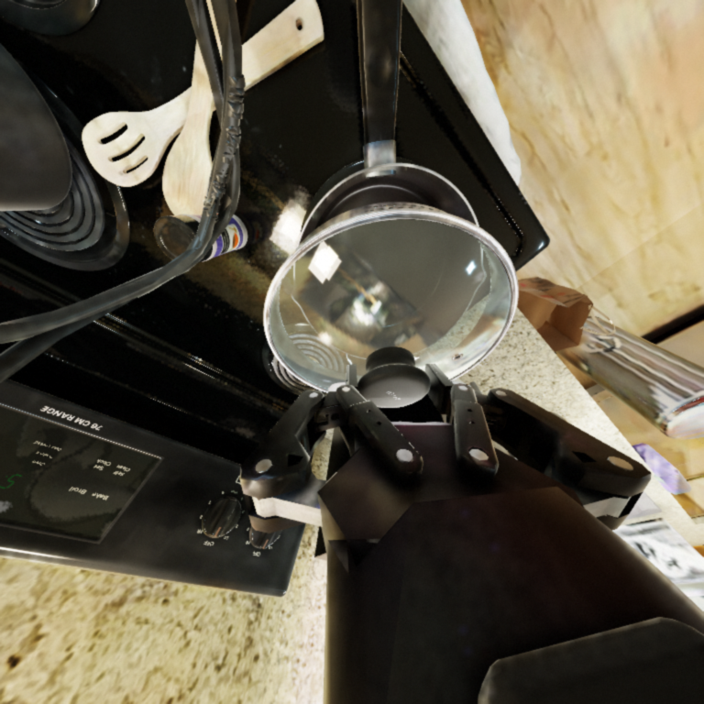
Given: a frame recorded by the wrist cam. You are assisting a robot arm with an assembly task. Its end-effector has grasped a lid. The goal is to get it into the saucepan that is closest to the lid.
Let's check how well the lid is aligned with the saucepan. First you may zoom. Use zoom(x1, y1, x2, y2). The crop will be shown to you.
zoom(190, 50, 570, 430)
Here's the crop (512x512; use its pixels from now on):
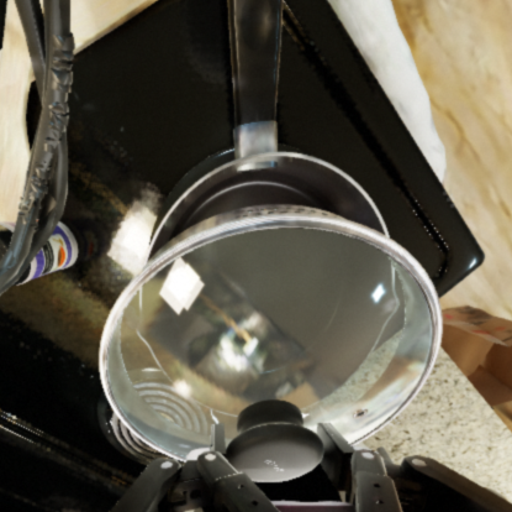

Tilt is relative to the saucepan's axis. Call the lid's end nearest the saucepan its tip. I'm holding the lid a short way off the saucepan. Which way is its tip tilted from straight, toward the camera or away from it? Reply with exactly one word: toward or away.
toward

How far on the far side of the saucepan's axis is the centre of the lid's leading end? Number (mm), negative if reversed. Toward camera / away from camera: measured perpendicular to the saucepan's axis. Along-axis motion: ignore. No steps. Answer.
17.0
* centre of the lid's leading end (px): [257, 364]
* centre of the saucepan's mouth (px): [262, 317]
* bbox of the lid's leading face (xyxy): [118, 203, 406, 440]
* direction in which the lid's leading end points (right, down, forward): [-0.01, -0.76, 0.65]

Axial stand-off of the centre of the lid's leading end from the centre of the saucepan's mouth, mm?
Unclear from this far: probably 37 to 63 mm. A closer look would settle it.
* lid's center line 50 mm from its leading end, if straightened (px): [264, 402]
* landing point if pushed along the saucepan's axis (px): [252, 340]
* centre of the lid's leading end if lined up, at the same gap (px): [269, 338]
